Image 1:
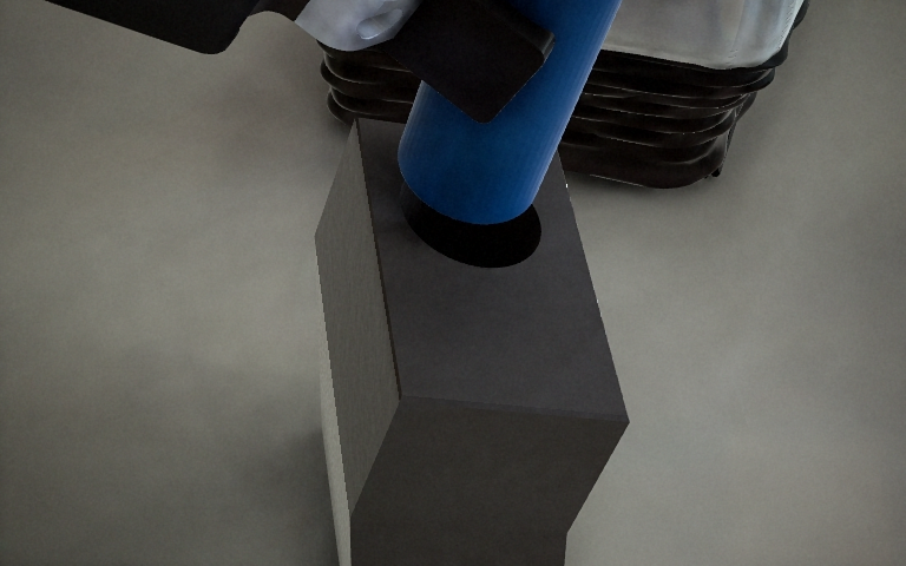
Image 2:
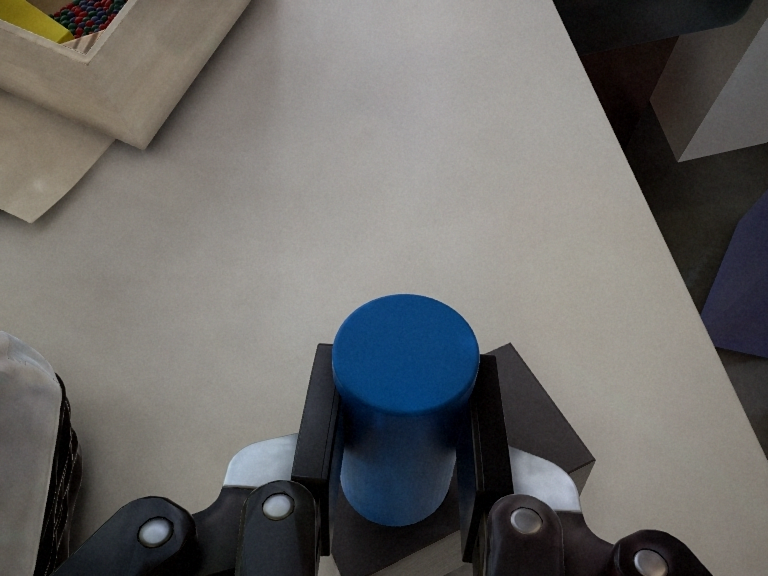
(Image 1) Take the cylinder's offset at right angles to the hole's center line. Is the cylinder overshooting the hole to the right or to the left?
left
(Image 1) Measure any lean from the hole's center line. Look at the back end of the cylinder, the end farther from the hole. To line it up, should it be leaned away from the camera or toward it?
Away
